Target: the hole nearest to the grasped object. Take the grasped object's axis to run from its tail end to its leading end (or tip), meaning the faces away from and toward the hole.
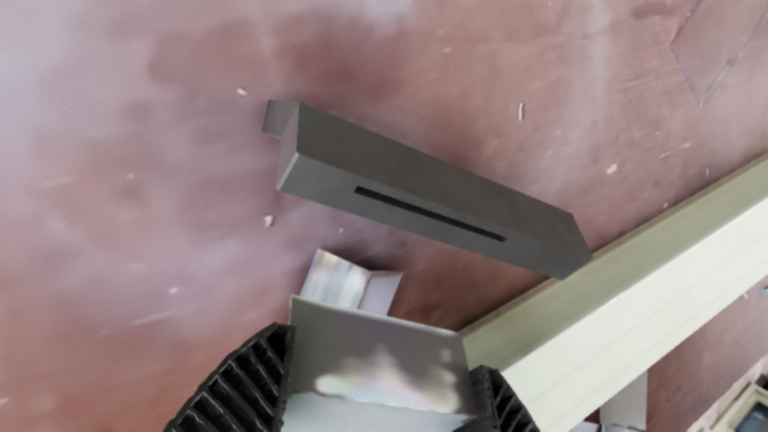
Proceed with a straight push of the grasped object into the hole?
No. Move the grasped object 20.9 mm to the right and 10.0 mm toward the viewer. Then push it straight in.
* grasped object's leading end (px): (382, 316)
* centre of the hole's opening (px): (436, 217)
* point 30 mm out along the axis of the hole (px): (454, 298)
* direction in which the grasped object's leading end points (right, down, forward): [-0.08, -0.74, 0.67]
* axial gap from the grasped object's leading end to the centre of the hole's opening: 26.7 mm
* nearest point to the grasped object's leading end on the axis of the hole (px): (452, 288)
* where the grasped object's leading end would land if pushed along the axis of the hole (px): (376, 245)
